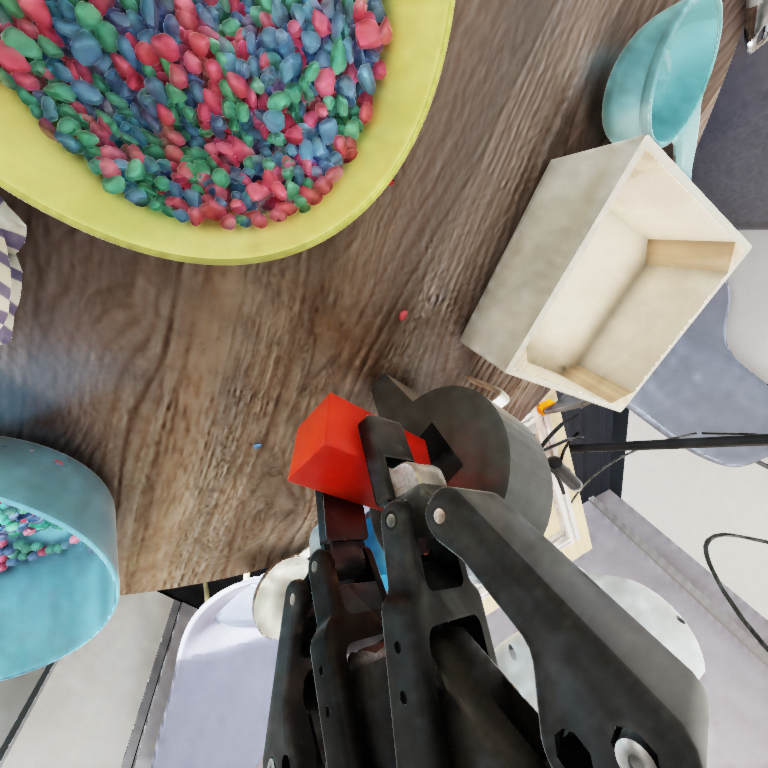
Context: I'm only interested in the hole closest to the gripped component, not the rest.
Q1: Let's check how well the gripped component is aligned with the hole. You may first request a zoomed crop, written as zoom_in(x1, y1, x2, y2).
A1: zoom_in(250, 370, 520, 640)
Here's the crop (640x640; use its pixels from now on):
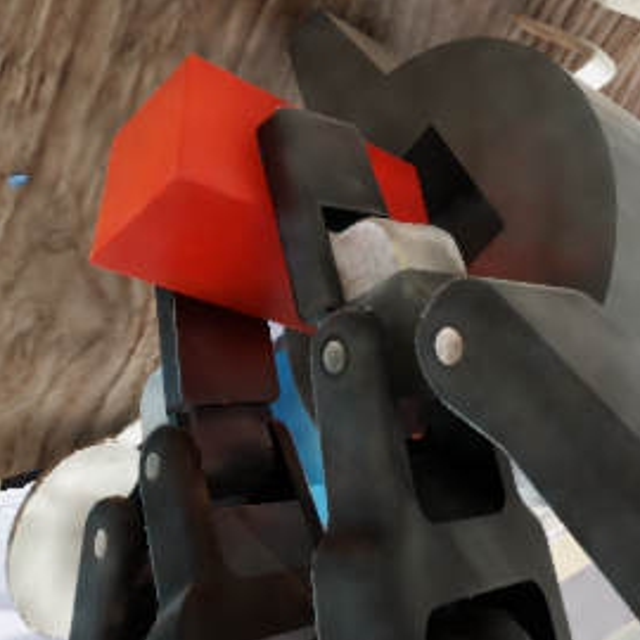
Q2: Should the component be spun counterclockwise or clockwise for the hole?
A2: Counterclockwise
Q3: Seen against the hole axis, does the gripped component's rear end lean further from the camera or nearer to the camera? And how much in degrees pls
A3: 1° further
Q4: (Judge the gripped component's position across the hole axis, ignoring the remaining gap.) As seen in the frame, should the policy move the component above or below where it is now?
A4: Above
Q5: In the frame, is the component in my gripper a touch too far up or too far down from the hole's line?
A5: down
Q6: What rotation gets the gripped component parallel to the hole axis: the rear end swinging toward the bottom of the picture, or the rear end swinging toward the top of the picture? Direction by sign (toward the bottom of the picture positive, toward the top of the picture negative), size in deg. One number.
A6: 0
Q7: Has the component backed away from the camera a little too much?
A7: Yes
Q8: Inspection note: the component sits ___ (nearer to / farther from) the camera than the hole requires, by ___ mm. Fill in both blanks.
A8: Farther from, 4.0 mm
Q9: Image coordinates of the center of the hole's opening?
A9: (413, 228)
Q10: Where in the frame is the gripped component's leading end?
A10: (382, 253)
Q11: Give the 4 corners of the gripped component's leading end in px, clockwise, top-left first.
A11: (333, 228), (416, 165), (445, 285), (346, 347)
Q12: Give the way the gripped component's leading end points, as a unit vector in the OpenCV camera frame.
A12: [0.77, 0.45, 0.46]
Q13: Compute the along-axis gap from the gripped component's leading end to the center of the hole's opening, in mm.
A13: 2.2
